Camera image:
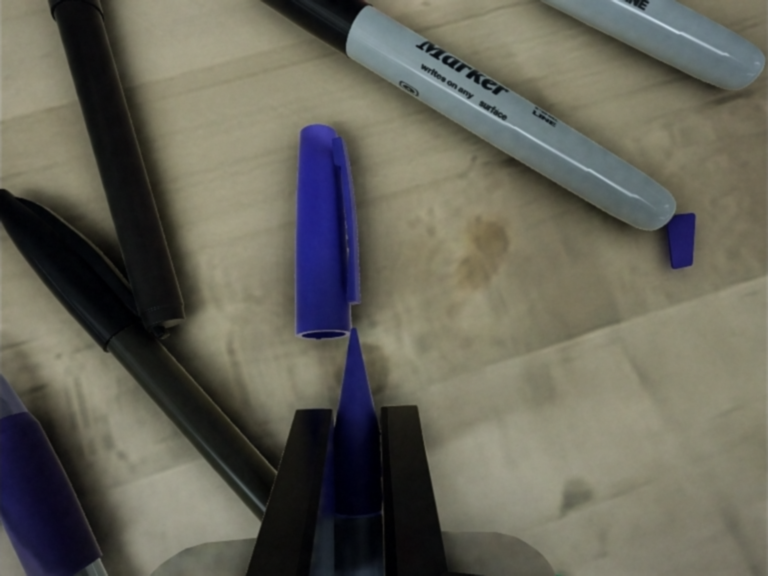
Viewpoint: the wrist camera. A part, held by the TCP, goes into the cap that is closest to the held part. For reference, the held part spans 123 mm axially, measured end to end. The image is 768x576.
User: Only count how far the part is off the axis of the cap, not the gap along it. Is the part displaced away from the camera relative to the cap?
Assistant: No
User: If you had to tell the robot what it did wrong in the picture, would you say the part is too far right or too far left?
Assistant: I'd say it's too far right.
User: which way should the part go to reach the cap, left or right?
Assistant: left
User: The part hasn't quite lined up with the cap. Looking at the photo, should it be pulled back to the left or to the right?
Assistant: It should be pulled back to the left.
